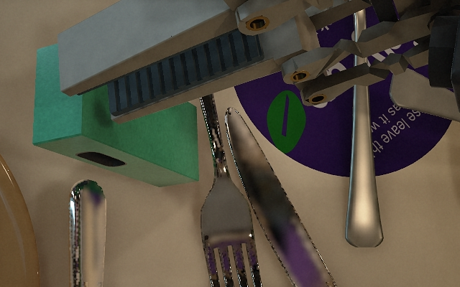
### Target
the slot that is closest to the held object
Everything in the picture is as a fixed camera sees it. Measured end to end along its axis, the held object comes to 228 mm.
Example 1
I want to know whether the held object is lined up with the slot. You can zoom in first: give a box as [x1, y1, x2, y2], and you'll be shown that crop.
[0, 107, 180, 287]
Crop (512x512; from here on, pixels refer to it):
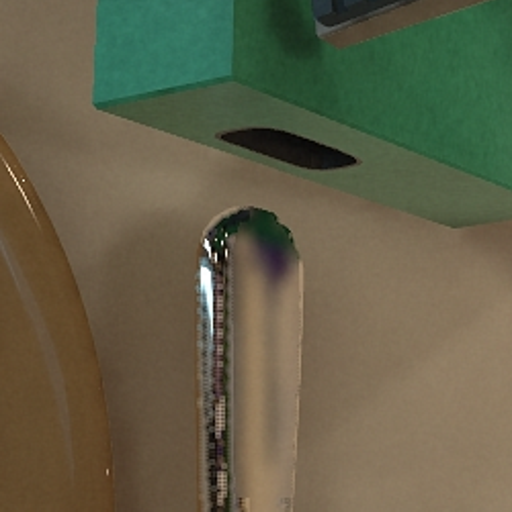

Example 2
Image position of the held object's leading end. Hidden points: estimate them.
[253, 210]

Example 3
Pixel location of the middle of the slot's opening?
[293, 149]

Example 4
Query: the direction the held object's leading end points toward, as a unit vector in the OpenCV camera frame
[-0.04, -0.96, 0.27]

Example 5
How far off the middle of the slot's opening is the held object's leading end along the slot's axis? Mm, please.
7 mm

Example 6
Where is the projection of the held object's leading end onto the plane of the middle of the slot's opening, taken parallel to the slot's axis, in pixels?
[254, 161]

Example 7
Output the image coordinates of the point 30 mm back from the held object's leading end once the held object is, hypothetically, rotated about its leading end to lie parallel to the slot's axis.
[249, 432]

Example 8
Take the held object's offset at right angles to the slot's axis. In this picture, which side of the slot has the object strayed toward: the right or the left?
It has strayed toward the left.

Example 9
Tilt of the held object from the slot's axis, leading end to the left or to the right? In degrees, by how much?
right, 0.4°

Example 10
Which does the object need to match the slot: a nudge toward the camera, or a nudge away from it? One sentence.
It needs a nudge toward the camera.

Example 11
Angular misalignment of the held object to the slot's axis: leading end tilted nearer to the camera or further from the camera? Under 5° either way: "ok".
ok
